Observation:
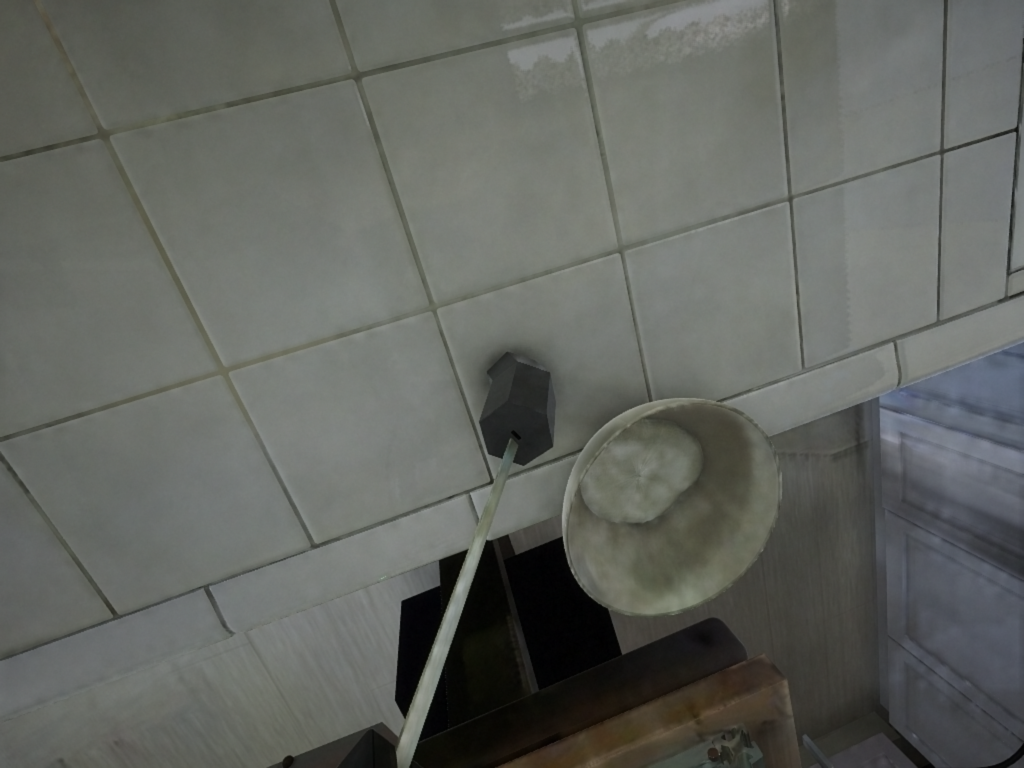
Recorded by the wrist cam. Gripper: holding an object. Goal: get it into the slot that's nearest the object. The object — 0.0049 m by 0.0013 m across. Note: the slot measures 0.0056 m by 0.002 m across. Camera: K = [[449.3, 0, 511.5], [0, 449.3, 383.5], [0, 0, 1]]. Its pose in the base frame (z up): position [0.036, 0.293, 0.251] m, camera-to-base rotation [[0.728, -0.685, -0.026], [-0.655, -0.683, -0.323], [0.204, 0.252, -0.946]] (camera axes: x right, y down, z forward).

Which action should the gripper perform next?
Swing the object's tail end 5° right and 2° closer to the camera, pivoting on its leading end. Turn it 2° counterclockwise, as seen from its tail end. Shift the object 1.8 mm closer to the camera. Then guide it straight in.
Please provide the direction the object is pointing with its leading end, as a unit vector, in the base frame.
[0.46, -0.09, -0.88]
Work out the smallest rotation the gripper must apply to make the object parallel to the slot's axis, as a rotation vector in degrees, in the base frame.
[2, 5, 1]
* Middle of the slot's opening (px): (516, 435)
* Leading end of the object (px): (514, 442)
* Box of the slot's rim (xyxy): [510, 429, 521, 440]
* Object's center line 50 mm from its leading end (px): (484, 525)
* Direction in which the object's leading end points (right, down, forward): [0.21, -0.48, 0.85]
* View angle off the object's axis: 38°
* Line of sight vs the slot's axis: 35°
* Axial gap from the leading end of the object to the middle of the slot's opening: 3.3 mm
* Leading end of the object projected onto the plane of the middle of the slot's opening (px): (514, 438)
